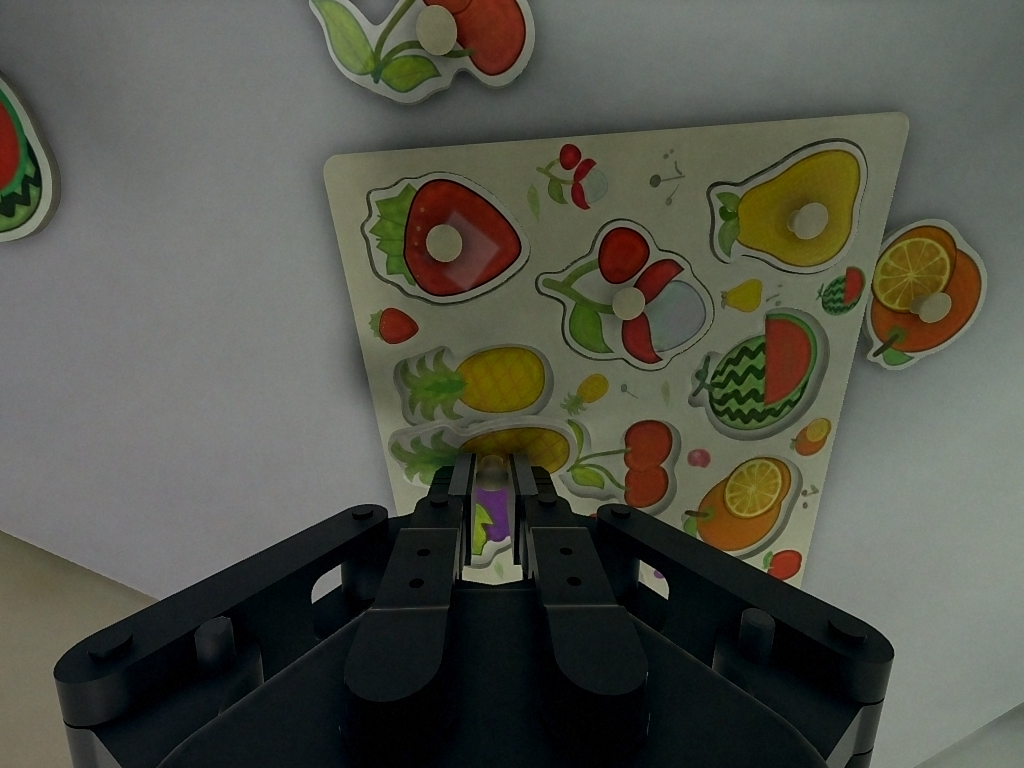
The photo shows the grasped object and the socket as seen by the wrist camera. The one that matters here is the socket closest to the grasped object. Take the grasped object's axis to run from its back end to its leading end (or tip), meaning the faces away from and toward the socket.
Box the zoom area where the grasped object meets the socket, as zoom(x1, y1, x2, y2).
zoom(330, 270, 620, 560)
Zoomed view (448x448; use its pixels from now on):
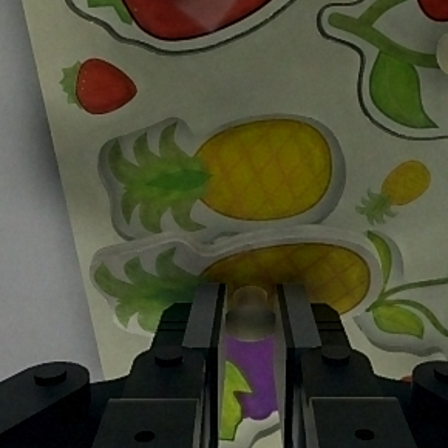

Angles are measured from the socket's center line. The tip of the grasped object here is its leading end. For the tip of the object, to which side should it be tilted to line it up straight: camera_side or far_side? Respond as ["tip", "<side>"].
["tip", "far_side"]

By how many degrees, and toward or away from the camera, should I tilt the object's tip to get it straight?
23 degrees, away from the camera.

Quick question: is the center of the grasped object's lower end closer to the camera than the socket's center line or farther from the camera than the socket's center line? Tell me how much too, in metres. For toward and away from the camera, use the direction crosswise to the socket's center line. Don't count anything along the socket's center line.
0.0098 m farther

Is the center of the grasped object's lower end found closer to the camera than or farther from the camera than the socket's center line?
farther

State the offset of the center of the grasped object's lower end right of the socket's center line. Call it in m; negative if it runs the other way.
0.0041

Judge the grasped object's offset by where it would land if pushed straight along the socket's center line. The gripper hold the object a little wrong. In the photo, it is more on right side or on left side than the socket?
Right side
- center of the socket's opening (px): (225, 183)
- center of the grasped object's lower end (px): (240, 276)
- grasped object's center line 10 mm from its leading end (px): (240, 311)
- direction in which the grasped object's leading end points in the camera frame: [-0.03, -0.70, 0.71]
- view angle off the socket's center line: 22 degrees
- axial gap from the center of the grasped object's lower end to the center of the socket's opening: 0.0359 m
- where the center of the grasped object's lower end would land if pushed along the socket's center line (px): (239, 214)
